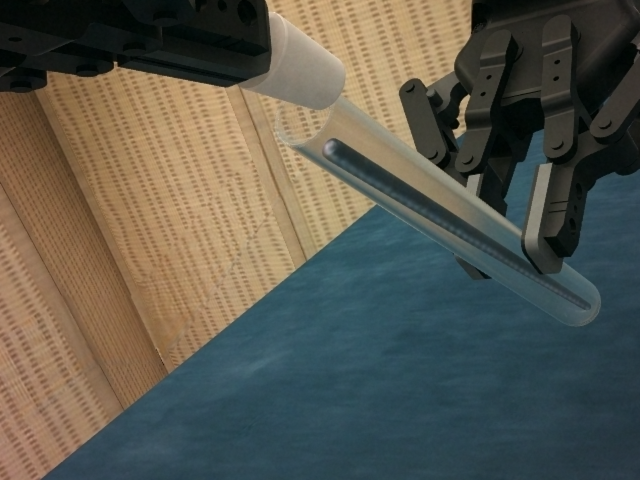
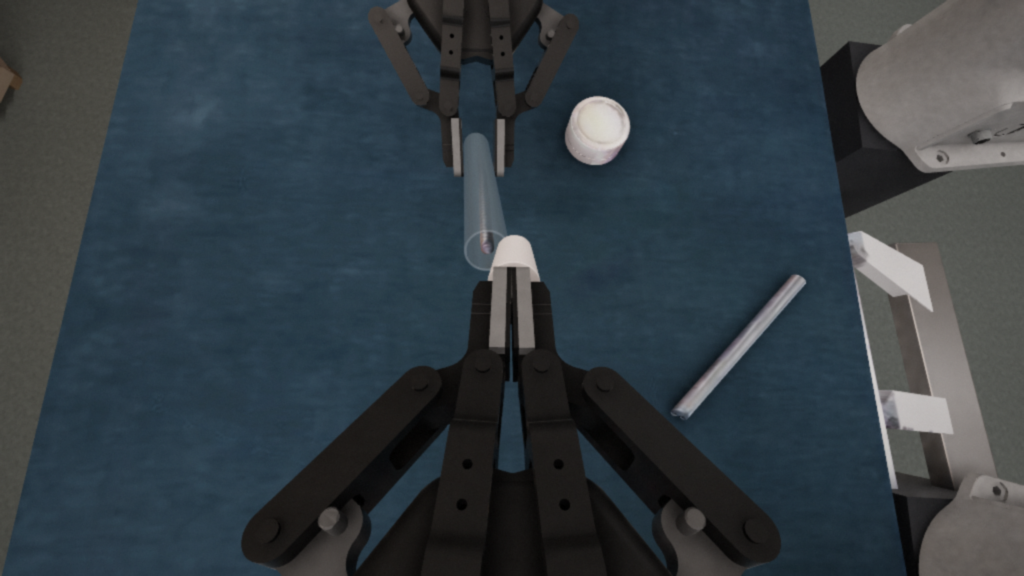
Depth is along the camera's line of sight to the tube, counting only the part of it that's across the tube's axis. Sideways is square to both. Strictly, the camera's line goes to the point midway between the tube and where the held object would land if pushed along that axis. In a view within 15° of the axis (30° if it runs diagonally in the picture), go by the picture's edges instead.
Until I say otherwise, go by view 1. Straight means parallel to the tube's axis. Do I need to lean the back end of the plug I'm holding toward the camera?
Yes.
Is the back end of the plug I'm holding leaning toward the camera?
No.
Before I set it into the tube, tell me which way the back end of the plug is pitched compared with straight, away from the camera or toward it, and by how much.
Away from the camera by 2°
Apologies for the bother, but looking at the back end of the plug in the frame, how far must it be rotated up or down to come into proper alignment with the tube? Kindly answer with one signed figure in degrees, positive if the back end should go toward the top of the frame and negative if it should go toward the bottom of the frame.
+8°
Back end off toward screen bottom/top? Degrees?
Toward screen bottom, 8°
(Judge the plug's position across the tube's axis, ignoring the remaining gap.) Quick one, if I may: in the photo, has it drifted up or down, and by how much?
Up, 10.0 mm
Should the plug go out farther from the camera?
Yes
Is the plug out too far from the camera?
No
